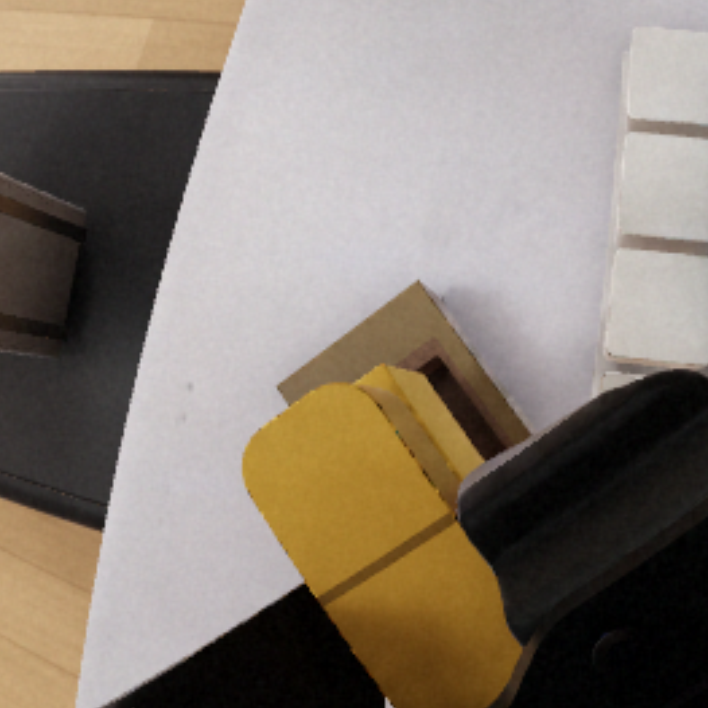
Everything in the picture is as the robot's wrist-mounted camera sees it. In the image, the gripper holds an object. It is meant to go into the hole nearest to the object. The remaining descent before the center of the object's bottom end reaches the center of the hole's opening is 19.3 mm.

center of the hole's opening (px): (460, 490)
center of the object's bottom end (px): (445, 516)
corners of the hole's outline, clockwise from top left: (342, 424), (437, 354), (584, 554), (482, 622)
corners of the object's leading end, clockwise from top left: (322, 442), (421, 371), (575, 587), (469, 655)
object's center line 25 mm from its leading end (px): (424, 532)
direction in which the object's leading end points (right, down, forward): [0.18, 0.21, 0.96]
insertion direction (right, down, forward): [0.18, 0.20, 0.96]
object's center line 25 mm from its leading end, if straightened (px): (424, 532)
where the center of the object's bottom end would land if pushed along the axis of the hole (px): (458, 506)
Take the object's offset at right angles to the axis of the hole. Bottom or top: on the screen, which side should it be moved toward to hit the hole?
top
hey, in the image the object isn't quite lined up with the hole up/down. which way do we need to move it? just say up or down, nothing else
up
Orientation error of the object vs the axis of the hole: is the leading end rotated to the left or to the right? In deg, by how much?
0°
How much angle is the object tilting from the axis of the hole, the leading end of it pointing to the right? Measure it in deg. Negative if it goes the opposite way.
0
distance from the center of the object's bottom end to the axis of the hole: 4 mm
